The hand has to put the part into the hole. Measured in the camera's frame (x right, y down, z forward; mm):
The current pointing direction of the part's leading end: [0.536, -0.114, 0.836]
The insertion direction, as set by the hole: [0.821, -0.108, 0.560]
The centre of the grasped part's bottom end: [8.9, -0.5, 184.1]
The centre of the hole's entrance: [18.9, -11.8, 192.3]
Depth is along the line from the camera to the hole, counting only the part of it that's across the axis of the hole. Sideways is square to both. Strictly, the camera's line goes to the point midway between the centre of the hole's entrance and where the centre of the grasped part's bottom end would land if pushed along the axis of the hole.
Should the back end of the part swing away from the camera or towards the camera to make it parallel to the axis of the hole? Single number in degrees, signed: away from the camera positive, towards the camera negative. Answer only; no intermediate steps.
23
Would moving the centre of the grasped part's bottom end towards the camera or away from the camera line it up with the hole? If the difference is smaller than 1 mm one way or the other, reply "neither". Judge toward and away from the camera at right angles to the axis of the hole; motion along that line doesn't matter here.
neither
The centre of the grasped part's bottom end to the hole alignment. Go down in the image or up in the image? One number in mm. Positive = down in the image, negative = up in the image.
-10
